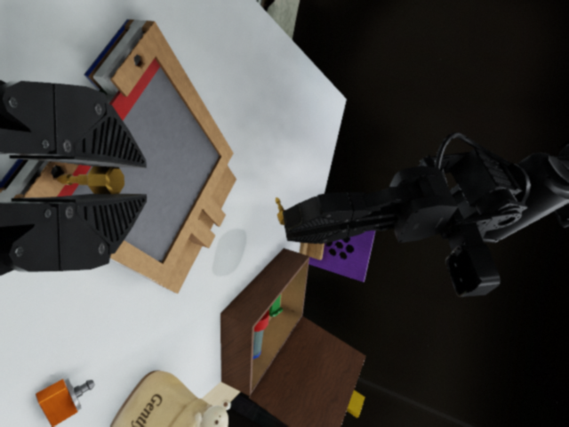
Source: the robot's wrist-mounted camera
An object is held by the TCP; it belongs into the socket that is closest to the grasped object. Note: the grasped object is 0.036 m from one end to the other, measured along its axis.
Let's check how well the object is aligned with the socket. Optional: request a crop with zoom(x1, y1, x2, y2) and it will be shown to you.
zoom(20, 130, 120, 230)
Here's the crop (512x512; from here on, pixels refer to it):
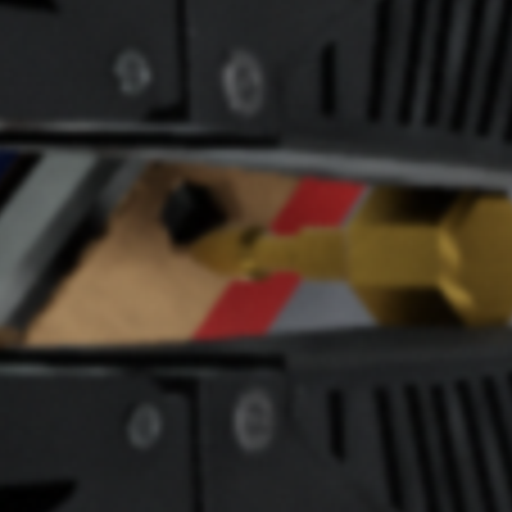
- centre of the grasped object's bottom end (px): x=196, y=251
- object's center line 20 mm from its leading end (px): x=359, y=255
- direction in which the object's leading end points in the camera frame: [-0.98, -0.03, 0.17]
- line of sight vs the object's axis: 48°
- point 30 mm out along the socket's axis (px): x=392, y=276
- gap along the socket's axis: 2 mm
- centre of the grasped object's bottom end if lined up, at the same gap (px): x=215, y=220
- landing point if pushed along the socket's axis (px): x=182, y=247

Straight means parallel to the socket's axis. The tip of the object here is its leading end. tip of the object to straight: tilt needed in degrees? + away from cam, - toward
+10°

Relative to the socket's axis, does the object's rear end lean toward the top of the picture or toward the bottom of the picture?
up
